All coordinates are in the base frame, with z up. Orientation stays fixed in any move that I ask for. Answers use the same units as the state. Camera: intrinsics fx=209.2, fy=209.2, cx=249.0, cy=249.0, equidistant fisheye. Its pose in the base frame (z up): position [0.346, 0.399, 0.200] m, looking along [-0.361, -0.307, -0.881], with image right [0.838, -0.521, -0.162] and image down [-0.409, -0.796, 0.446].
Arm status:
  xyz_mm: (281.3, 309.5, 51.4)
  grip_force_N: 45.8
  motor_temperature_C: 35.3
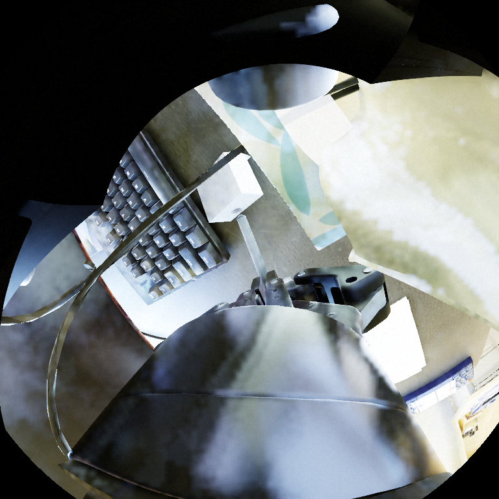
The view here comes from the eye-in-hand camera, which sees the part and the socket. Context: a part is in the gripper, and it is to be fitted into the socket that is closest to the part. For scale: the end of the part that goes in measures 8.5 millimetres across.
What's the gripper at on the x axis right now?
281.3
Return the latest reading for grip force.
45.8 N
